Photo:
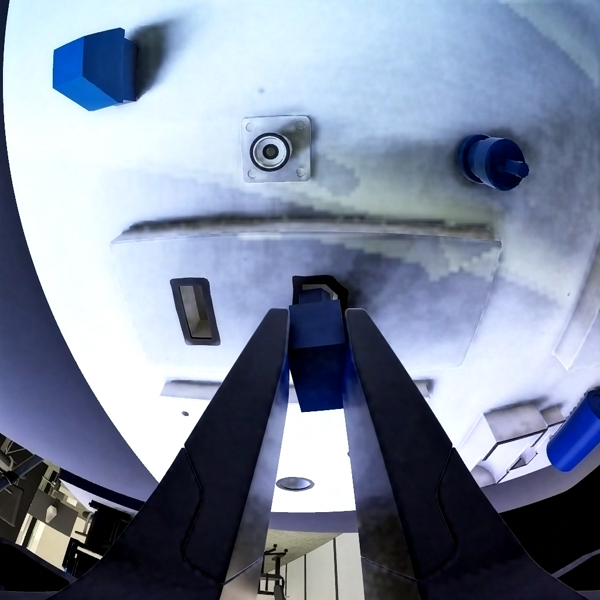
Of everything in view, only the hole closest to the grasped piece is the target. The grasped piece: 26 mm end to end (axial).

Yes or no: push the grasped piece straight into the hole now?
Yes. It's lined up and straight, so slide it straight in.
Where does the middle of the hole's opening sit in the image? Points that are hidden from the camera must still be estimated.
[319, 312]
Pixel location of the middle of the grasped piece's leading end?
[318, 313]
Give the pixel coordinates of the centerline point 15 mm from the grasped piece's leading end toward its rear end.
[319, 348]
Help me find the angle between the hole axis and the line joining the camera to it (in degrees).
34
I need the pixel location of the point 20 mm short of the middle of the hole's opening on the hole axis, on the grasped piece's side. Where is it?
[323, 359]
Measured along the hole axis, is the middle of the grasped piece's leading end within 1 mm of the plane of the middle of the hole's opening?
Yes
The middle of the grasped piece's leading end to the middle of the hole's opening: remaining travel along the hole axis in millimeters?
0.7 mm
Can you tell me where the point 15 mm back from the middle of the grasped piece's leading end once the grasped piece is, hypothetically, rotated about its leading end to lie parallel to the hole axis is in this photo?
[320, 347]
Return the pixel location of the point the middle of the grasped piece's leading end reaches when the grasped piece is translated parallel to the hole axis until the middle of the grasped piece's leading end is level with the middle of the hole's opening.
[317, 312]
